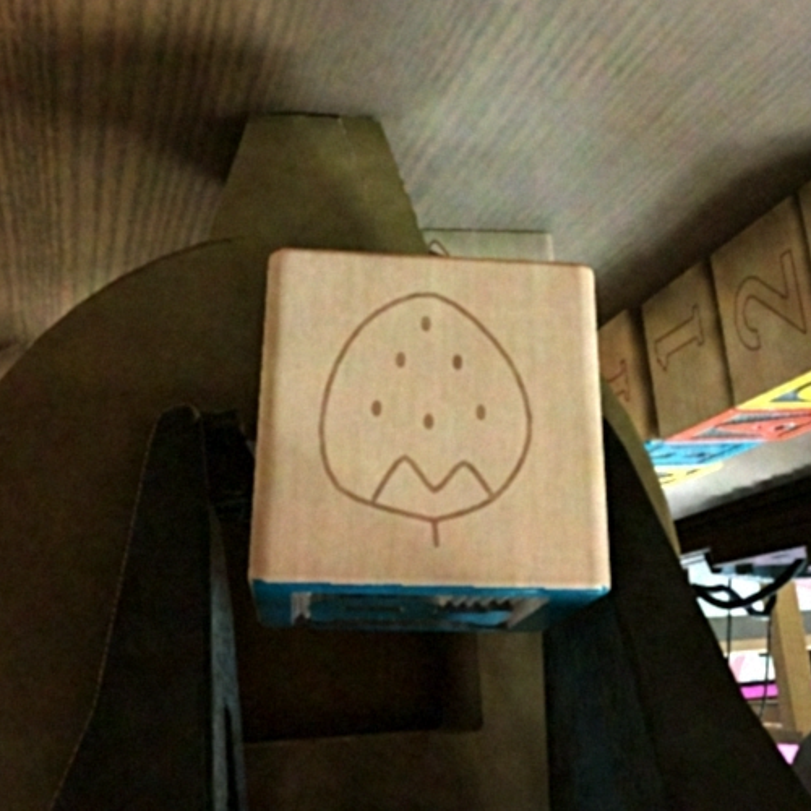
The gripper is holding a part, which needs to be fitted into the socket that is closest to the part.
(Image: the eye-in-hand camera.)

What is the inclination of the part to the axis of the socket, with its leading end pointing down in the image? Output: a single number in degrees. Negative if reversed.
2.9
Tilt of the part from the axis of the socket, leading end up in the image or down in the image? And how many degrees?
2.9° down
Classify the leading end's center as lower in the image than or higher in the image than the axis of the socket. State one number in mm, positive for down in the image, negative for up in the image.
-9
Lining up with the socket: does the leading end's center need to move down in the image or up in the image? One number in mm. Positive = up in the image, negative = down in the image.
-9
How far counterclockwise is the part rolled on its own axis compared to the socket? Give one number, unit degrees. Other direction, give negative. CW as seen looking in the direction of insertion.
-4.4
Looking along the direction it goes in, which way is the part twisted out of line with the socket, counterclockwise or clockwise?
It's twisted 4.4° clockwise out of line.
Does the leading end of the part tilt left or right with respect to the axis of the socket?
Right
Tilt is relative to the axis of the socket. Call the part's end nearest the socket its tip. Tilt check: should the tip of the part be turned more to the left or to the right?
left
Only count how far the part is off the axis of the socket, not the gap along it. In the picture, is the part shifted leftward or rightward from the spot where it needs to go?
It's shifted rightward.
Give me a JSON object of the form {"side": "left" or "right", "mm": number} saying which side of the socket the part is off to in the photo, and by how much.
{"side": "right", "mm": 6}
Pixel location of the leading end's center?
(404, 489)
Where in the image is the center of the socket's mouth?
(332, 585)
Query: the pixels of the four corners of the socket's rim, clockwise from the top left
(183, 441), (463, 439), (483, 731), (181, 753)
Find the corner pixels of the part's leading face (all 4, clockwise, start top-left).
(274, 355), (534, 366), (543, 633), (258, 628)
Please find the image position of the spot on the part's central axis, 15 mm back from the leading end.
(417, 454)
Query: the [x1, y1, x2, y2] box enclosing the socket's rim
[181, 439, 483, 753]
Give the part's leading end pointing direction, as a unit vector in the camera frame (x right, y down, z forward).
[-0.11, 0.39, 0.92]
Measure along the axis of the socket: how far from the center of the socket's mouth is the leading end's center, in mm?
Hard to tell when looking along the axis: roughly 2 to 17 mm. A look from the side would settle it.
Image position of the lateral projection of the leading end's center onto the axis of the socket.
(352, 573)
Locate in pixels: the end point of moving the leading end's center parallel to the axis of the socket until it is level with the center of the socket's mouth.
(381, 507)
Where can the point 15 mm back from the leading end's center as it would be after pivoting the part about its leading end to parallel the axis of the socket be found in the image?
(439, 463)
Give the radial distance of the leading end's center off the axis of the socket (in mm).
11
